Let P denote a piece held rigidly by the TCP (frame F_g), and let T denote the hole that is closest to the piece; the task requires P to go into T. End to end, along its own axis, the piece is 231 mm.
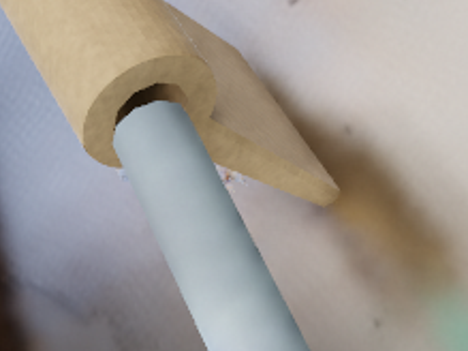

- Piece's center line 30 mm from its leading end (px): (223, 278)
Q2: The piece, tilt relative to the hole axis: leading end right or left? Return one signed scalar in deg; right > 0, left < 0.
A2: 5
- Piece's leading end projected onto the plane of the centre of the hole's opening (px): (127, 93)
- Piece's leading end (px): (151, 130)
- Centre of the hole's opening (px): (151, 114)
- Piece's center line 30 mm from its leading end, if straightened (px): (238, 268)
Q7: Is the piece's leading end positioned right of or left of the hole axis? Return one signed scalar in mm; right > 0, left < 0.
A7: -1
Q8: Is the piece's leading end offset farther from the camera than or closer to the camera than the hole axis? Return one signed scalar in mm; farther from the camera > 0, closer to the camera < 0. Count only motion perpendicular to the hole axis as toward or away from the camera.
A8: -8
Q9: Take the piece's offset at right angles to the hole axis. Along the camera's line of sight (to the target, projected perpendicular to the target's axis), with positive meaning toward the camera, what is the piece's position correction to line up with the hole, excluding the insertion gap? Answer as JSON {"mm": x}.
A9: {"mm": -8}
